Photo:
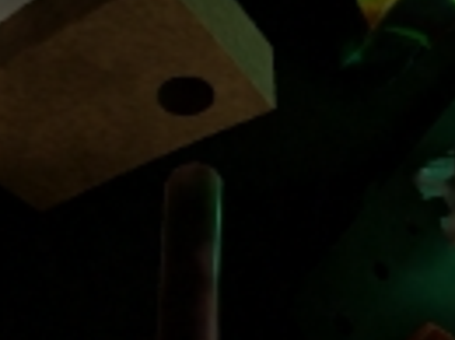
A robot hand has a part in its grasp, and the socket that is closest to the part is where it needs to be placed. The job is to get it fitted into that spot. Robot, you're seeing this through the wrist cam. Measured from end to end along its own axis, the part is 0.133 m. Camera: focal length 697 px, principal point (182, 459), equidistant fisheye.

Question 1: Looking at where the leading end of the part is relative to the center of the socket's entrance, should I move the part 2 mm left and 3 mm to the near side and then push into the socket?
Not yet. That move goes the wrong way. Tilt the part's back end 6 degrees to the near side, pivoting on its leading end. Move the part 2 mm left and 3 mm to the far side. Then push it straight in.
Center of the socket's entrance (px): (185, 96)
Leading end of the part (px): (194, 174)
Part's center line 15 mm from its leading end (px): (191, 256)
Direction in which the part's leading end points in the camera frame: [0.04, -0.98, 0.19]
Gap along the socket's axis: 22 mm
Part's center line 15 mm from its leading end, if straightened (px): (191, 250)
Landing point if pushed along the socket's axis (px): (198, 84)
